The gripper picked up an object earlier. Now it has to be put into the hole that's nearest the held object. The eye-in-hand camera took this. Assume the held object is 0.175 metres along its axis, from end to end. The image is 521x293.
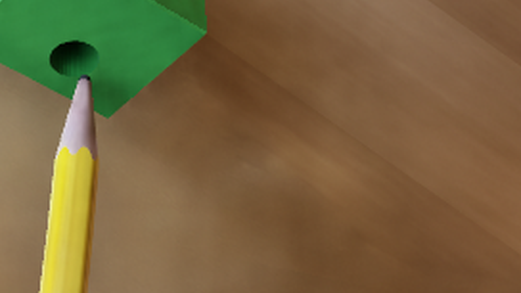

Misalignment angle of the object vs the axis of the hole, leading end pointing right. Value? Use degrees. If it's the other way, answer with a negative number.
+4.5

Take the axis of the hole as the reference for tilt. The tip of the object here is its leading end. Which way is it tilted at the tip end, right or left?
right
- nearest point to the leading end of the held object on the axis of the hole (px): x=74, y=66
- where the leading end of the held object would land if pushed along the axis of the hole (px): x=85, y=68
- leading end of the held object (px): x=85, y=75
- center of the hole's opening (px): x=74, y=59
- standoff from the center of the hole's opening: 2 mm
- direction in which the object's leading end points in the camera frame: [0.08, -0.86, 0.50]

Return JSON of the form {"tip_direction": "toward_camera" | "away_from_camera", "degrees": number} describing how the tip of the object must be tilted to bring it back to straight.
{"tip_direction": "away_from_camera", "degrees": 9.8}

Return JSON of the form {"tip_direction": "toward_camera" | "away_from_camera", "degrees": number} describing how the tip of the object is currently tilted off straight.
{"tip_direction": "toward_camera", "degrees": 9.8}

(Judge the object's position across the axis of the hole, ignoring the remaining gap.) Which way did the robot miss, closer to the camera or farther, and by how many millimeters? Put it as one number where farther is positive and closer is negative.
+2 mm
